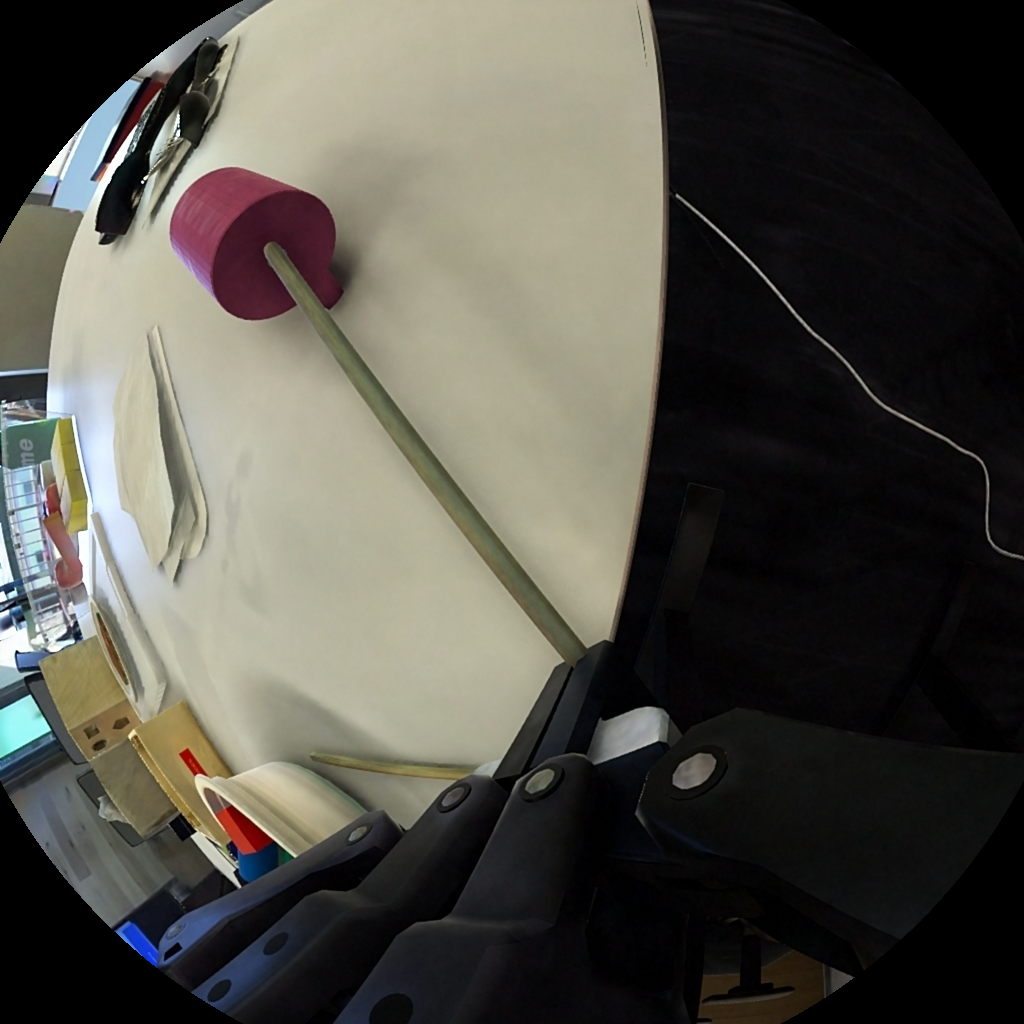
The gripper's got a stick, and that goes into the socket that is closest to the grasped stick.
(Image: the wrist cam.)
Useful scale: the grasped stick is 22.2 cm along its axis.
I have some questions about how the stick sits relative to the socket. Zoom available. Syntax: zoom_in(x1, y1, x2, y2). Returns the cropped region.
zoom_in(200, 210, 320, 330)
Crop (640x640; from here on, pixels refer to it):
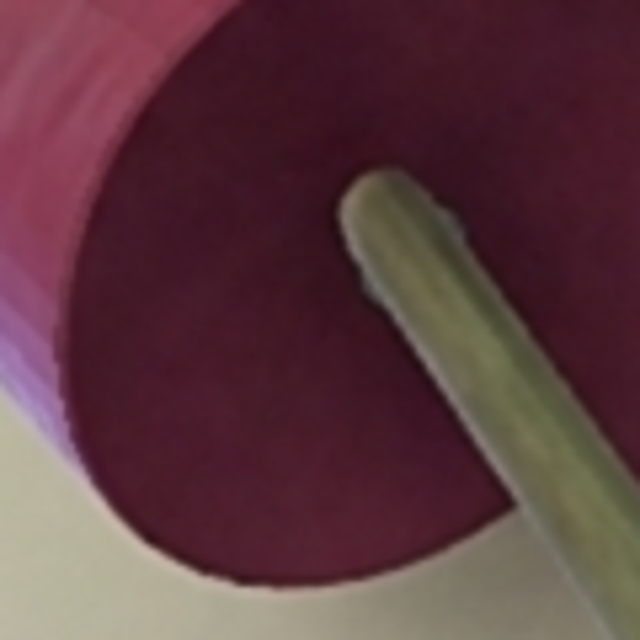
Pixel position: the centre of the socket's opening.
(412, 256)
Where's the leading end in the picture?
(371, 194)
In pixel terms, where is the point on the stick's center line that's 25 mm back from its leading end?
(559, 468)
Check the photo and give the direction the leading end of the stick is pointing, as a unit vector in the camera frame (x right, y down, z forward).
[-0.61, -0.79, -0.02]
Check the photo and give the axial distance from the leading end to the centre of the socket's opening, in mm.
2.4 mm
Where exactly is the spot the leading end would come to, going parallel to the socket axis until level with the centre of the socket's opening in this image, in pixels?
(352, 182)
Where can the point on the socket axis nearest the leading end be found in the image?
(431, 270)
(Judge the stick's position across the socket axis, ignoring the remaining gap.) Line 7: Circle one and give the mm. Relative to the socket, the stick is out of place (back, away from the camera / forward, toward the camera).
Forward, toward the camera, 6.5 mm
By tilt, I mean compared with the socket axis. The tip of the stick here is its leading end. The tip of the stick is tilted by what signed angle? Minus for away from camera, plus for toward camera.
+5.9°
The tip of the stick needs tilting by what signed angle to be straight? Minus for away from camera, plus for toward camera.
-5.9°
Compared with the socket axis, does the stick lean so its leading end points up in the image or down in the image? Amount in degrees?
Up, 11.9°
